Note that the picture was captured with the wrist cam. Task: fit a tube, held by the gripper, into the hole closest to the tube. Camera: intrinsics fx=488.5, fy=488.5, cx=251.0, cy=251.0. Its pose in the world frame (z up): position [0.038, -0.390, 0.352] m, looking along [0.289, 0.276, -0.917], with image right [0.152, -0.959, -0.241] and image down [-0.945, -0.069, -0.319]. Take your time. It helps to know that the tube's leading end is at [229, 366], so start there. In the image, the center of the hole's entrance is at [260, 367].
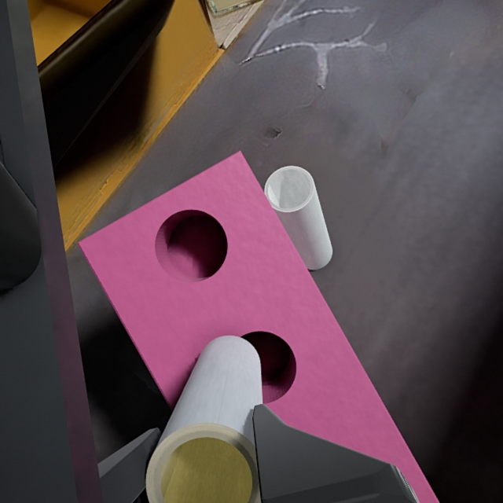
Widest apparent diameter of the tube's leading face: 62 px
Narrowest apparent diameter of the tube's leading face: 62 px
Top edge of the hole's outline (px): [260, 331]
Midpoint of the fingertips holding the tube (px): [212, 436]
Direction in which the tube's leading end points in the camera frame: [0.00, -0.02, 1.00]
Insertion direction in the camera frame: [0.00, 0.00, 1.00]
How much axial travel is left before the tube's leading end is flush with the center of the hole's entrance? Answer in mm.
Hard to tell when looking along the axis: about 0 to 14 mm. A side view would settle it.
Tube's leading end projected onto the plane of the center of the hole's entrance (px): [229, 365]
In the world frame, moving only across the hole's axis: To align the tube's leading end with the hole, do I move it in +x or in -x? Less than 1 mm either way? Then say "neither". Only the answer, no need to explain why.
+x
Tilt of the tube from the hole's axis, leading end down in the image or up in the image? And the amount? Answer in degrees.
1° up
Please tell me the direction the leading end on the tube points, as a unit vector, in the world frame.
[0.31, 0.27, -0.91]
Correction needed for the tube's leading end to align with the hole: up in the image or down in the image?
Down
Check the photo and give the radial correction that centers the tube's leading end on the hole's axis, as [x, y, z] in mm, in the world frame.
[1.5, -13.8, -3.6]
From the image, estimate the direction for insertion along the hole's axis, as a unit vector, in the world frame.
[0.29, 0.27, -0.92]
